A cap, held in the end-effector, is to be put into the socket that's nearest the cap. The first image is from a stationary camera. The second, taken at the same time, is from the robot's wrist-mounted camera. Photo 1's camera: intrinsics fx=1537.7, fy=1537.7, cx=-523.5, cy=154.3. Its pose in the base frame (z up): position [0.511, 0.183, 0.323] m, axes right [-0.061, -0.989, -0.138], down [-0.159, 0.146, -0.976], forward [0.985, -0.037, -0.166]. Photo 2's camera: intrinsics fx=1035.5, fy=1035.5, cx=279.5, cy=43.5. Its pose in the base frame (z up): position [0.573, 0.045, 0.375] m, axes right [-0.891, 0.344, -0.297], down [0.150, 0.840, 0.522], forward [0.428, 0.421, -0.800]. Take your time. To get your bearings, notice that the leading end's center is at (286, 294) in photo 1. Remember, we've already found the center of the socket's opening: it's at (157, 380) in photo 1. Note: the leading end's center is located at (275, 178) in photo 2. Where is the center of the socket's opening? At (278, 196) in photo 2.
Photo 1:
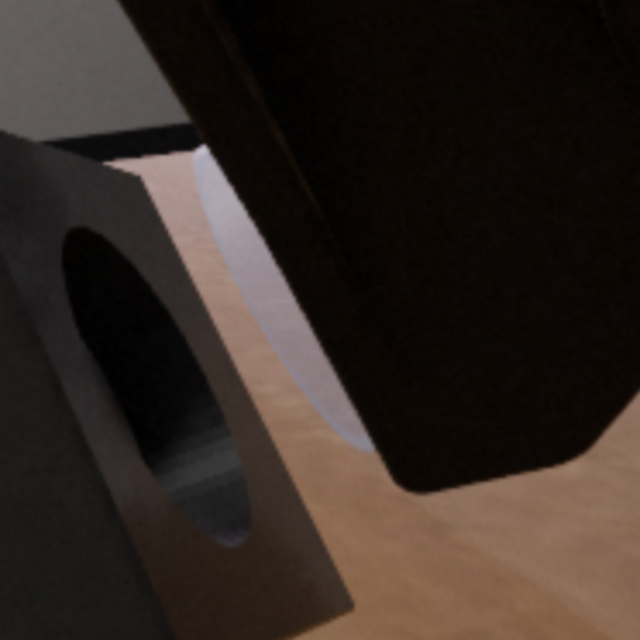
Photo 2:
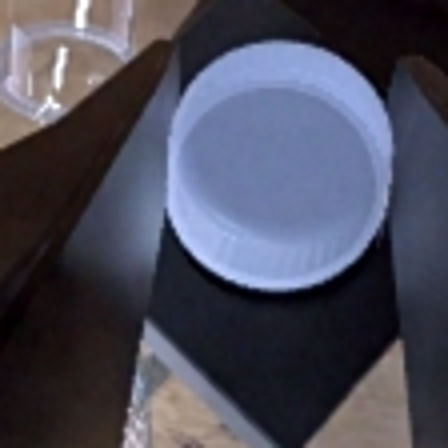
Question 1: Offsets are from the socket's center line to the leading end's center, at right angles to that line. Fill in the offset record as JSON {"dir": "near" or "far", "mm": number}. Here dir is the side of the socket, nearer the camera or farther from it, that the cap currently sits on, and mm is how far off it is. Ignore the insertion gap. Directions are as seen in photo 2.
{"dir": "near", "mm": 2}

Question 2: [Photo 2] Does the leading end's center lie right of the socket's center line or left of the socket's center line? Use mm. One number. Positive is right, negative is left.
-1

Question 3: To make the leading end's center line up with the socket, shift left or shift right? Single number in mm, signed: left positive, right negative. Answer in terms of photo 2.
-1
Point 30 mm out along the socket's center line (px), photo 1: (523, 233)
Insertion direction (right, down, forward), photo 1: [-0.70, 0.46, 0.54]
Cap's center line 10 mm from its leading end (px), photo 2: (281, 149)
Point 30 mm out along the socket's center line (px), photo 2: (295, 104)
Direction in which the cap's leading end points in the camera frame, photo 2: [-0.07, 0.46, 0.88]
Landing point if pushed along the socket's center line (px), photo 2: (269, 212)
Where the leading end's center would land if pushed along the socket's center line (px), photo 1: (142, 353)

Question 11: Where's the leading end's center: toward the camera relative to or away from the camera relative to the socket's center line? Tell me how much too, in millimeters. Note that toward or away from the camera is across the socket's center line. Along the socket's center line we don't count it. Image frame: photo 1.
0 mm

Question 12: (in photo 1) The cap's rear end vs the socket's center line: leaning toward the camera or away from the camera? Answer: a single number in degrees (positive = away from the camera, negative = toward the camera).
-0.5

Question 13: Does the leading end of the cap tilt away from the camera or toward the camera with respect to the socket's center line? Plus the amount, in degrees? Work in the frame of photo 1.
Away, 0.5°
